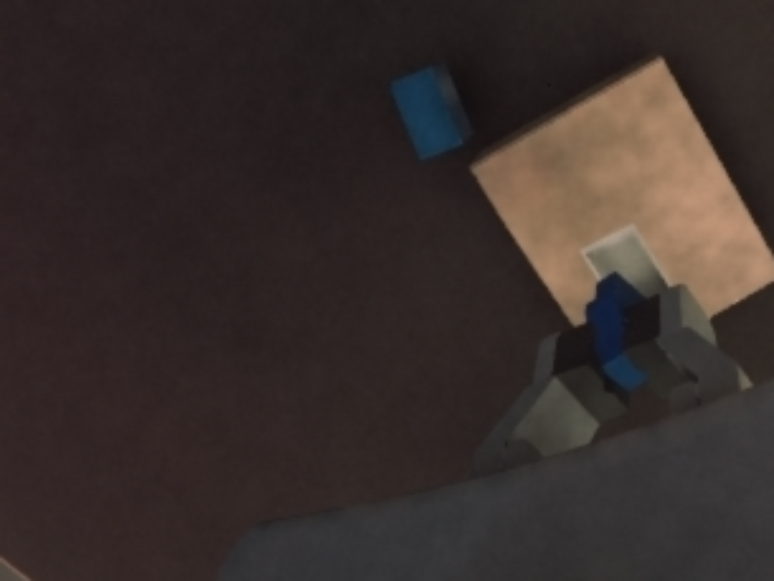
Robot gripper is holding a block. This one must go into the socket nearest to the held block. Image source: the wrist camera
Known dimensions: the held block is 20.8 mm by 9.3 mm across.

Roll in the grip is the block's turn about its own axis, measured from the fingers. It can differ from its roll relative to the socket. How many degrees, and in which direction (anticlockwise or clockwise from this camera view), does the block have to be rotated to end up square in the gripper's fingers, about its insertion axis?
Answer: 12°, clockwise
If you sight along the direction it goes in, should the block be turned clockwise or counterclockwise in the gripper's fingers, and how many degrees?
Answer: Clockwise, 12 degrees
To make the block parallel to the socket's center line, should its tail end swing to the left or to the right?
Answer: right
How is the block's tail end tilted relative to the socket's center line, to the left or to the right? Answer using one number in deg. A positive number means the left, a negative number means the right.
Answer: 7
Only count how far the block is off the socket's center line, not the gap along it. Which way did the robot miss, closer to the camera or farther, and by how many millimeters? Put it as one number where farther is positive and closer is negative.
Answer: -2 mm
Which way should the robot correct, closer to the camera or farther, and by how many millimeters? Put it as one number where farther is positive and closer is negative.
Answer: +2 mm
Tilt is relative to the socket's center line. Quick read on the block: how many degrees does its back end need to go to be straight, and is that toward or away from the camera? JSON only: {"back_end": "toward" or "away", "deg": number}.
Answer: {"back_end": "toward", "deg": 14}
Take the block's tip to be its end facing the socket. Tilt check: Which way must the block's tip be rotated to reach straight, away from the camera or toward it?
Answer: The tip must be rotated 14° away from the camera.
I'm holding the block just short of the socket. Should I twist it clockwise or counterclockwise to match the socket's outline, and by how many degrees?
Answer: Clockwise, 12 degrees.
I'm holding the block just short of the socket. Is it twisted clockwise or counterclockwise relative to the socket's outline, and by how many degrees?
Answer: Counterclockwise, 12 degrees.
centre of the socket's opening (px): [633, 279]
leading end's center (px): [630, 298]
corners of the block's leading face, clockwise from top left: [596, 283], [615, 270], [663, 312], [644, 324]
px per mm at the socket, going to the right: 3.6
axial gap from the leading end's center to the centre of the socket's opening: 17 mm
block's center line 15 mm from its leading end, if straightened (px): [634, 324]
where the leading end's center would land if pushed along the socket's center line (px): [626, 272]
